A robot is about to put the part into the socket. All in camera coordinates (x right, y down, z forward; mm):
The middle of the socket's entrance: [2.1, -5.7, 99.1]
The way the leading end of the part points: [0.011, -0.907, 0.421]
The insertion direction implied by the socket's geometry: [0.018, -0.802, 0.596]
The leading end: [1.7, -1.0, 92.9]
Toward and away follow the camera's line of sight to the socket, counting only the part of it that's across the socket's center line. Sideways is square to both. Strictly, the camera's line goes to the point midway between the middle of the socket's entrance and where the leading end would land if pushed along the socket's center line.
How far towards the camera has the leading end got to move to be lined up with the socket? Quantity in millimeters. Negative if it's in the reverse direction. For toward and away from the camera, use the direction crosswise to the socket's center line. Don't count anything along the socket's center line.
-2
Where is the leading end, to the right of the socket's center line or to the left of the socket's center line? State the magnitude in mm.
0 mm
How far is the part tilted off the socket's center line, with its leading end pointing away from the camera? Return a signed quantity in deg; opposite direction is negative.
-12
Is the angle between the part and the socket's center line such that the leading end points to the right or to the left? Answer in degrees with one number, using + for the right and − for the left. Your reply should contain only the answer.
0
